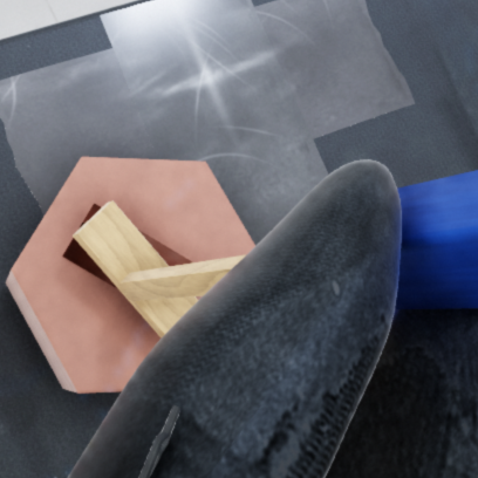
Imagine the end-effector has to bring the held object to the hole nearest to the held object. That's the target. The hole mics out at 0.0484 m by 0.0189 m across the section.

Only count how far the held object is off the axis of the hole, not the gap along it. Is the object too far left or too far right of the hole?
left
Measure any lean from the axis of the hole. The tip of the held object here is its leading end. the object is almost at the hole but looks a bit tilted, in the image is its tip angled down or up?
its tip is angled up.
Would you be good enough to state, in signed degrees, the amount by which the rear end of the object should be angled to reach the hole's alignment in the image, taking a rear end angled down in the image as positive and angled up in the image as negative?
-2°
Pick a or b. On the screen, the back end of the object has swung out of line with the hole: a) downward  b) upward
a
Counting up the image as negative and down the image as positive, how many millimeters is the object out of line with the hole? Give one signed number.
+2.7 mm
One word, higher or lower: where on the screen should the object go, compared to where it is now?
higher
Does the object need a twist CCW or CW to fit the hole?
It needs a 16° twist CCW.
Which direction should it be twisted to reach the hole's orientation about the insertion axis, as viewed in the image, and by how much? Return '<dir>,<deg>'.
counterclockwise,16
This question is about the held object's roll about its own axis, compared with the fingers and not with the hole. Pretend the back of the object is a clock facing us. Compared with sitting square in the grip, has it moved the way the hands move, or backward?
It has moved the way the hands move, 8°.
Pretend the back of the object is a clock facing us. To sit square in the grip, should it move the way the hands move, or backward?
It should move backward, 8°.
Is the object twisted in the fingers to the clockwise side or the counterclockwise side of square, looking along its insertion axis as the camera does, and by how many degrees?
the clockwise side, 8 degrees
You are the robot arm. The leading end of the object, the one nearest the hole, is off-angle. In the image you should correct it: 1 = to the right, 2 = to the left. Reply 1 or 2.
1
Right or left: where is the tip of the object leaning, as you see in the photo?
left
